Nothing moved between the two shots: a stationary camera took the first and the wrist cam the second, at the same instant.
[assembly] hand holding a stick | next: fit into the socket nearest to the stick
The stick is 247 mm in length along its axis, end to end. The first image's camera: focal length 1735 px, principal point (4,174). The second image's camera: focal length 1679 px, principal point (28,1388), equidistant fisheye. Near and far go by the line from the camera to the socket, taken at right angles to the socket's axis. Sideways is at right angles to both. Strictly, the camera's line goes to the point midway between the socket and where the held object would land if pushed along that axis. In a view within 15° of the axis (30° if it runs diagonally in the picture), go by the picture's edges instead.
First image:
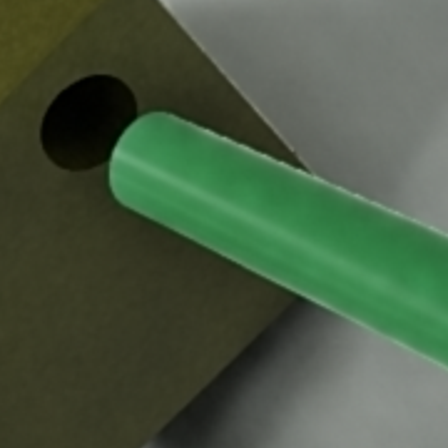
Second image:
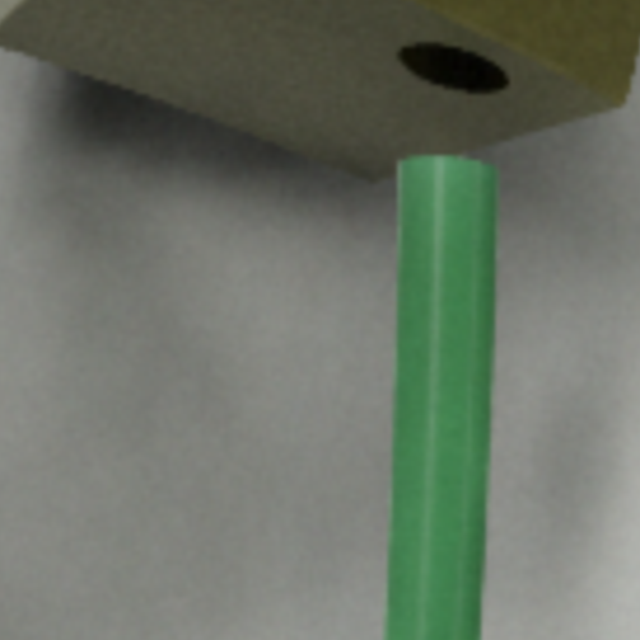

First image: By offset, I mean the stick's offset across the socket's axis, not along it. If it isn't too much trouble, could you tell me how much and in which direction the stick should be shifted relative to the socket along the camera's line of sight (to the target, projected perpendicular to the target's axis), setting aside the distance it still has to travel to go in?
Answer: 1.2 mm away from the camera
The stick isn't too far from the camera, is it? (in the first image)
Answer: No, it isn't.
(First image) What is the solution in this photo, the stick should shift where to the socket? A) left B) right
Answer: A
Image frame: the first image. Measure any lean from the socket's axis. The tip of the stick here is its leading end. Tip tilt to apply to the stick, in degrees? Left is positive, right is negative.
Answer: -14°
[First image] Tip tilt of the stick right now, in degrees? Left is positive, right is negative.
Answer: +14°
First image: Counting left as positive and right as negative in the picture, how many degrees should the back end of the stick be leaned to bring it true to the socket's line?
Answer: 14°
